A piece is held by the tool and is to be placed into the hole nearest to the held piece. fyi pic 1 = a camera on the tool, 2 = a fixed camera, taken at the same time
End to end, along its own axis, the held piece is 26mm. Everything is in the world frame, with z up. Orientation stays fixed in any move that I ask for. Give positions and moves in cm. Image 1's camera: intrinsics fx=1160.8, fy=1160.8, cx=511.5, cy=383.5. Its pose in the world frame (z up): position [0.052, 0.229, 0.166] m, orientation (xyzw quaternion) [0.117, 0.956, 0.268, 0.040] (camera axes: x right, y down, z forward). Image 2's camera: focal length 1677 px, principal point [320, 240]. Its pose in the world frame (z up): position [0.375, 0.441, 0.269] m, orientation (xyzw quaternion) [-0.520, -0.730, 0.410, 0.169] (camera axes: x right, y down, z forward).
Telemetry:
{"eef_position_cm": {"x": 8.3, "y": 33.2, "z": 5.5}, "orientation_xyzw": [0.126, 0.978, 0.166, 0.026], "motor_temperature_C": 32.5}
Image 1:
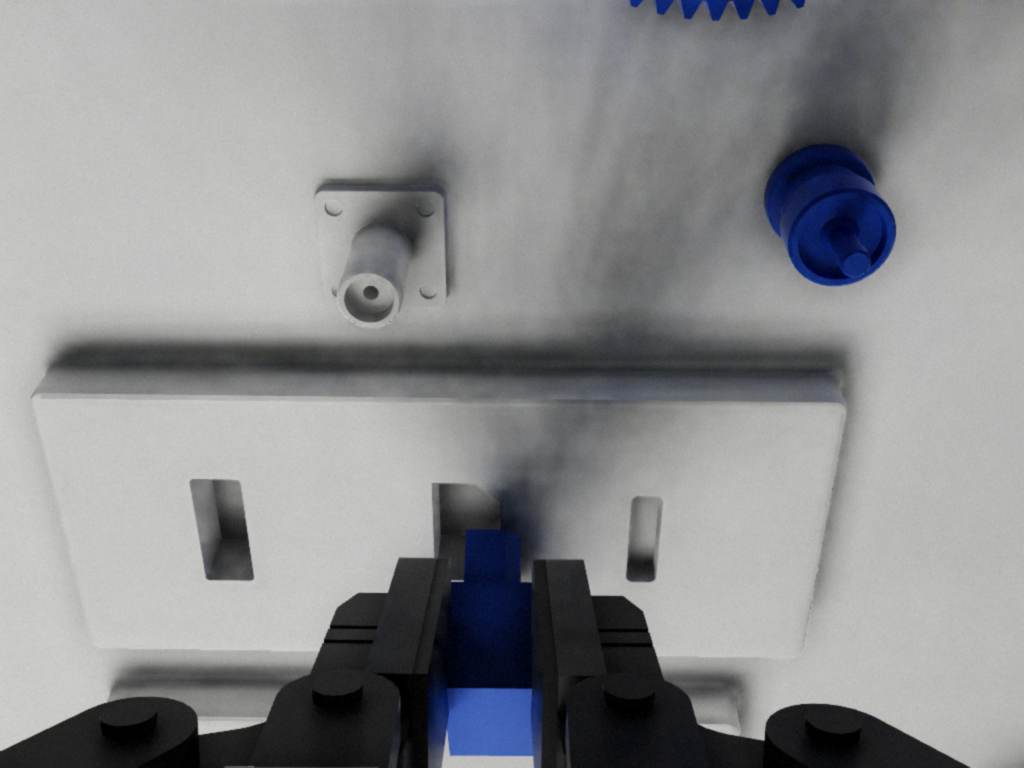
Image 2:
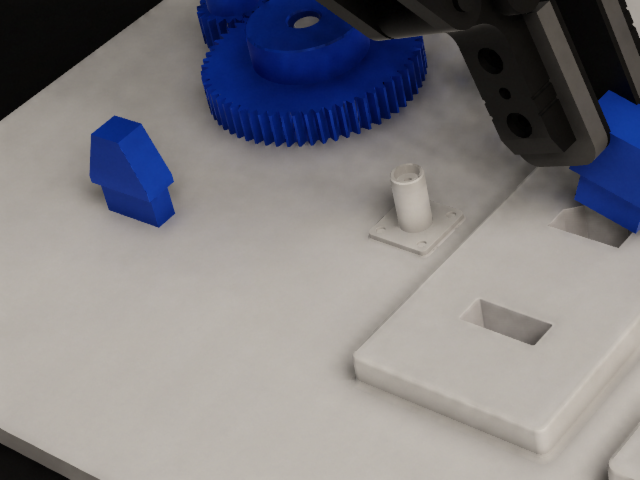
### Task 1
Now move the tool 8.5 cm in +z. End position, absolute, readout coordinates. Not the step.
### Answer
{"x": 8.3, "y": 33.2, "z": 14.0}
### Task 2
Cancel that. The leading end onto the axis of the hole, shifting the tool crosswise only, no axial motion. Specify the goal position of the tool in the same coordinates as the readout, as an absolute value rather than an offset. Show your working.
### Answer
Now at {"x": 8.3, "y": 33.2, "z": 5.5}
Move by {"x": 0.3, "y": -0.4, "z": 0.0}
x: 8.3 + 0.3 = 8.6
y: 33.2 - 0.4 = 32.8
z: 5.5 + 0.0 = 5.5
Answer: {"x": 8.6, "y": 32.8, "z": 5.5}
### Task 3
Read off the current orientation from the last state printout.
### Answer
[0.126, 0.978, 0.166, 0.026]
